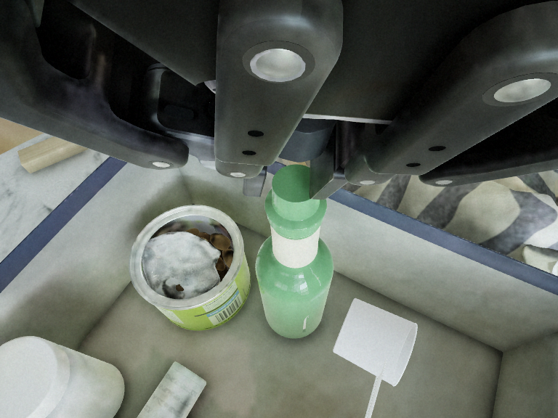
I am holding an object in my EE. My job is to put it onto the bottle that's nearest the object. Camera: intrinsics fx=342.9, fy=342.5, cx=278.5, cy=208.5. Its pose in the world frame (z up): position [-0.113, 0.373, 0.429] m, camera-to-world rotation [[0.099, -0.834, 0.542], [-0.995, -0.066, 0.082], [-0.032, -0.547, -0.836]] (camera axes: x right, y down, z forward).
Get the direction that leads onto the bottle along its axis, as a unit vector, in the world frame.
[0.00, 0.00, -1.00]
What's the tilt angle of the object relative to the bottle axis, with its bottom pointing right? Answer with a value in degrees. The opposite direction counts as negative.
-8
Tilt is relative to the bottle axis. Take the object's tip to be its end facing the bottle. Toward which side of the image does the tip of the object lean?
Left
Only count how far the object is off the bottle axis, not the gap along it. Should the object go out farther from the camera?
Yes
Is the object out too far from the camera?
No
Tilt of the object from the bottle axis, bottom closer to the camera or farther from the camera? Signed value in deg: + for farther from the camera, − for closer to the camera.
8
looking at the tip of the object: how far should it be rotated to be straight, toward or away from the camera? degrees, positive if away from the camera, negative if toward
-8°
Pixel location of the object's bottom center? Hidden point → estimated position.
(295, 134)
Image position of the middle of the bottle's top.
(296, 182)
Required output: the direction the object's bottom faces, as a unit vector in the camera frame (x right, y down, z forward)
[-0.10, 0.42, 0.90]
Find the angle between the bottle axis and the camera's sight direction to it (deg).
38 degrees
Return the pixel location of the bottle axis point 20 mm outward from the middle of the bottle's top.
(296, 148)
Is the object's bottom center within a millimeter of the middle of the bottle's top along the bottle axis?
no
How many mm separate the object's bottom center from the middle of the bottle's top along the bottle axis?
30.7 mm
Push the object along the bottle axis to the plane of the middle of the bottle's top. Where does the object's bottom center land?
(294, 189)
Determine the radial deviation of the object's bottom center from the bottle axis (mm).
3.5 mm
